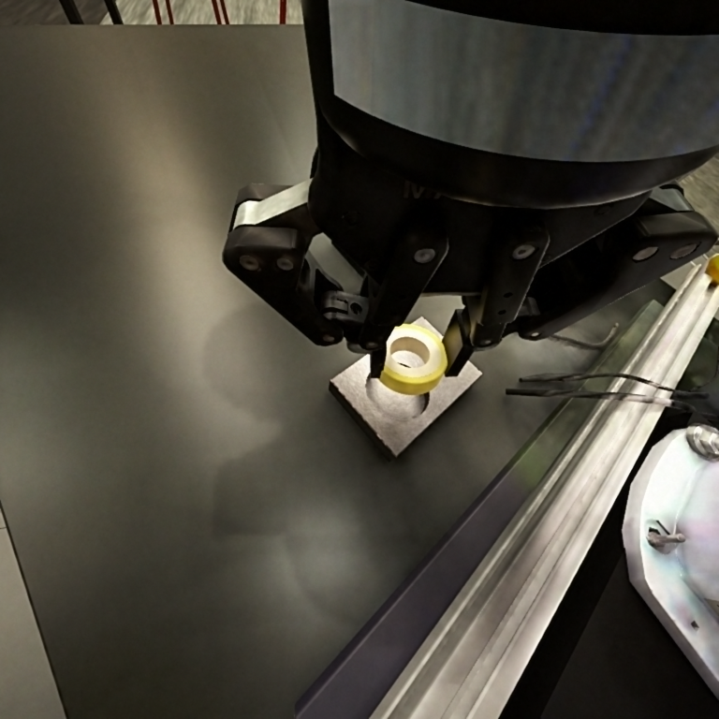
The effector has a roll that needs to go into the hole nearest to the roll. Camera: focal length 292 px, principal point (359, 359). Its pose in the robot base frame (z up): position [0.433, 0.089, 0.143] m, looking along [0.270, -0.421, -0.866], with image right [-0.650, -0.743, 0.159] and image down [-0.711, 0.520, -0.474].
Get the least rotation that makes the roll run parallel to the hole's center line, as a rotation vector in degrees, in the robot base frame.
[4, -8, 0]

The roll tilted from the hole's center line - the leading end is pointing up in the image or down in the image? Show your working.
Leading end at (406, 365)
10 mm back along its center line: (409, 356)
If it were straight, that would be at (411, 357)
The difference has a component of 0.9 px up in the image
At about 1.52 px/mm, that's 0.9 / 1.52 = 0.6 mm
Its upper end leans asin(0.6 / 10) = 3° that way, so its leading end points down in the image
=> Down

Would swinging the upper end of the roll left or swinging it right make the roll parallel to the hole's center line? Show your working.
Leading end at (406, 365)
10 mm back along its center line: (409, 356)
If it were straight, that would be at (411, 357)
The difference has a component of 2.3 px left
At about 1.68 px/mm, that's 2.3 / 1.68 = 1.4 mm
Its upper end leans asin(1.4 / 10) = 8° that way, so its leading end points right
=> Right

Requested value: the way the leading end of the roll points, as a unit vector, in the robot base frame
[-0.13, -0.06, -0.99]

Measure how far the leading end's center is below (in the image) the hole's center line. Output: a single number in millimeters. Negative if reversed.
-4.0
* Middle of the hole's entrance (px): (397, 389)
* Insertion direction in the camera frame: [-0.16, 0.47, 0.87]
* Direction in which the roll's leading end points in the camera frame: [-0.02, 0.53, 0.85]
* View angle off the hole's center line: 28 deg
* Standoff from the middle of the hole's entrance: 27.9 mm
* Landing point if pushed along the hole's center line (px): (394, 384)
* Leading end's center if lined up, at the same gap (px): (410, 371)
